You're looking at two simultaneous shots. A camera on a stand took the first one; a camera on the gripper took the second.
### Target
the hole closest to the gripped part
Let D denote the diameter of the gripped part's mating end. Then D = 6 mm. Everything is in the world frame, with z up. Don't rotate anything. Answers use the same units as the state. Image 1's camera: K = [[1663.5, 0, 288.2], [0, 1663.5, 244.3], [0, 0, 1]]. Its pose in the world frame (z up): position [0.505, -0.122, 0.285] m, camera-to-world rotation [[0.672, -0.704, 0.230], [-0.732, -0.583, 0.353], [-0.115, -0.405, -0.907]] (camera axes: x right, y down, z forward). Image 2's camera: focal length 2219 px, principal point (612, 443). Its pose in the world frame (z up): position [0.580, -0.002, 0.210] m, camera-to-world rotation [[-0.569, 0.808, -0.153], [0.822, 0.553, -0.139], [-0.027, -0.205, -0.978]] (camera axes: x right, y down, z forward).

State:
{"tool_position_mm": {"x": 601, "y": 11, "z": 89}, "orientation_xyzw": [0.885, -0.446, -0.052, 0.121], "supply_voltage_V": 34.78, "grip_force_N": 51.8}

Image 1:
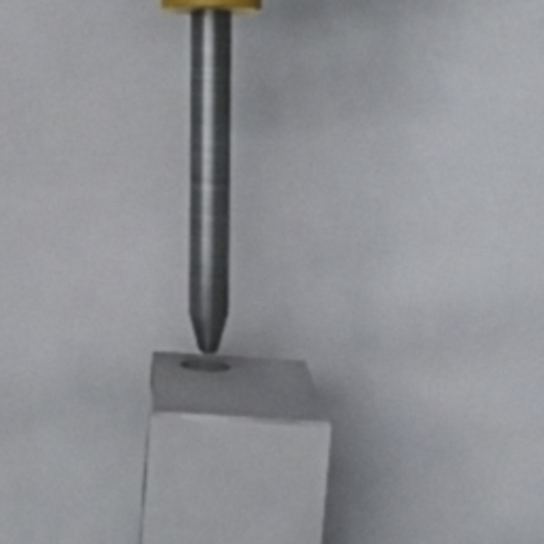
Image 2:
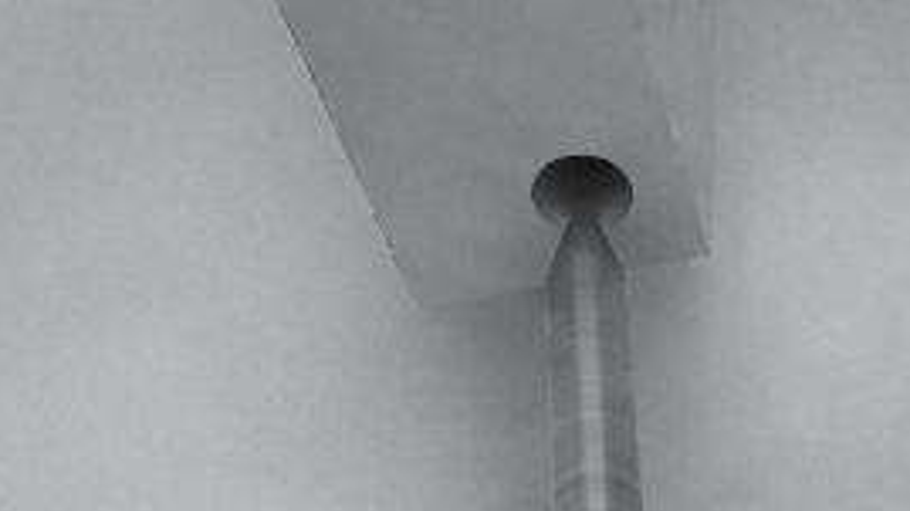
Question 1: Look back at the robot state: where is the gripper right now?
{"x": 601, "y": 11, "z": 89}
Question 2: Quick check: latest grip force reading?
51.8 N
